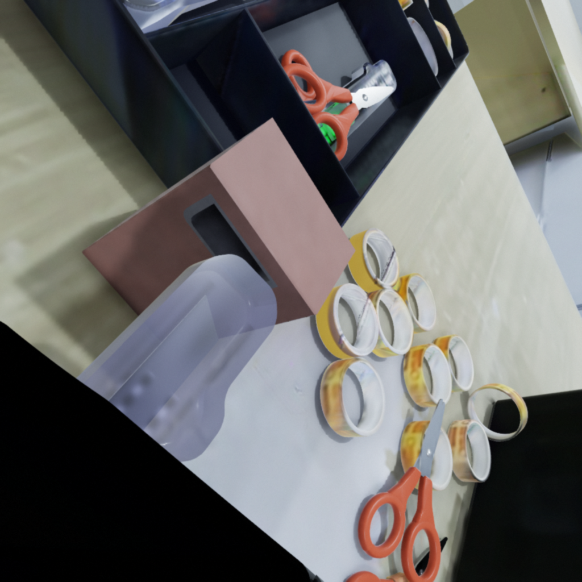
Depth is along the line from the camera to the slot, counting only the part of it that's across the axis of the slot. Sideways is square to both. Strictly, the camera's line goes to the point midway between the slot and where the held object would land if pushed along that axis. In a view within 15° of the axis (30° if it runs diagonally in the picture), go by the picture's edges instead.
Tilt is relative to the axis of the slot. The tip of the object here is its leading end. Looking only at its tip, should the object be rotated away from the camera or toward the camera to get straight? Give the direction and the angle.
Away from the camera, 13°
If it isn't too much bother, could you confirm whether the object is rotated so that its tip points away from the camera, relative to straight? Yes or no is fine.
No
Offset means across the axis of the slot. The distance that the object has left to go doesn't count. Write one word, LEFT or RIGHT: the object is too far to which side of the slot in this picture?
RIGHT
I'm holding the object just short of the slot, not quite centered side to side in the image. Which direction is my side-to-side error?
Rightward.
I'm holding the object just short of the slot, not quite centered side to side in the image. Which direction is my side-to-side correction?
Leftward.
